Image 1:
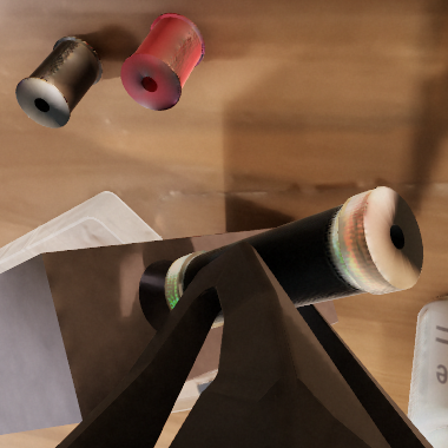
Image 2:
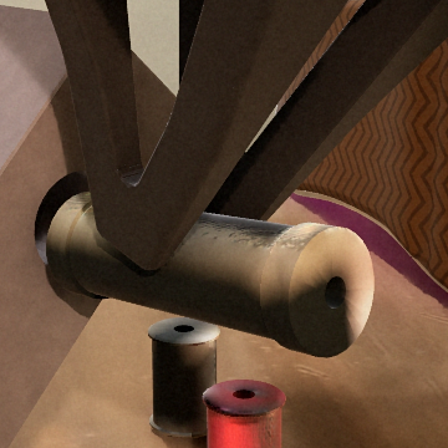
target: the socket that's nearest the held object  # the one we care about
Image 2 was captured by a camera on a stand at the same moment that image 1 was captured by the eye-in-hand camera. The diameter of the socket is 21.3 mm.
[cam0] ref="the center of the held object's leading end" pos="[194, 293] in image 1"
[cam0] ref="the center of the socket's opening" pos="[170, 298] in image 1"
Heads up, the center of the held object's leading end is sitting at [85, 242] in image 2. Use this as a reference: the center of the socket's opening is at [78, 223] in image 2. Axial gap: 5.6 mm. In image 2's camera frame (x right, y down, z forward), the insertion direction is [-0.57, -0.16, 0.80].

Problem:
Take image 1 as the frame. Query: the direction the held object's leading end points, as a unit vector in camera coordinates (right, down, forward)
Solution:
[-0.70, 0.22, 0.68]
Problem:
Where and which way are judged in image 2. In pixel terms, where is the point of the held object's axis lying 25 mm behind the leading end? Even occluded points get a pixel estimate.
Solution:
[172, 260]
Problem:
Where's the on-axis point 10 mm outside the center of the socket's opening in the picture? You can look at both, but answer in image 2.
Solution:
[109, 234]
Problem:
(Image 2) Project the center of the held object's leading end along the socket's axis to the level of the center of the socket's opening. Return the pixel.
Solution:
[68, 236]
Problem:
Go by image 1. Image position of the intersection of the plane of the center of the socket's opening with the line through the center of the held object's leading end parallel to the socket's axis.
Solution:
[179, 297]
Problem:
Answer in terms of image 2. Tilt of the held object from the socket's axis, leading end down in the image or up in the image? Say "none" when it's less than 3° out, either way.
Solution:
Down
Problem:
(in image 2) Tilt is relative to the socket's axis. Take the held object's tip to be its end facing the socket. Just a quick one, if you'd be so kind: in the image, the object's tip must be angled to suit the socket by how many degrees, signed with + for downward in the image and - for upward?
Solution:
-6°
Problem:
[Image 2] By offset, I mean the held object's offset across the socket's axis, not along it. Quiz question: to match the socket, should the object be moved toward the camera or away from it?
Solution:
Away from it
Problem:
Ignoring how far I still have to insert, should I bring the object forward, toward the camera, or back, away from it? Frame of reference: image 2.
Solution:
I should bring it back.
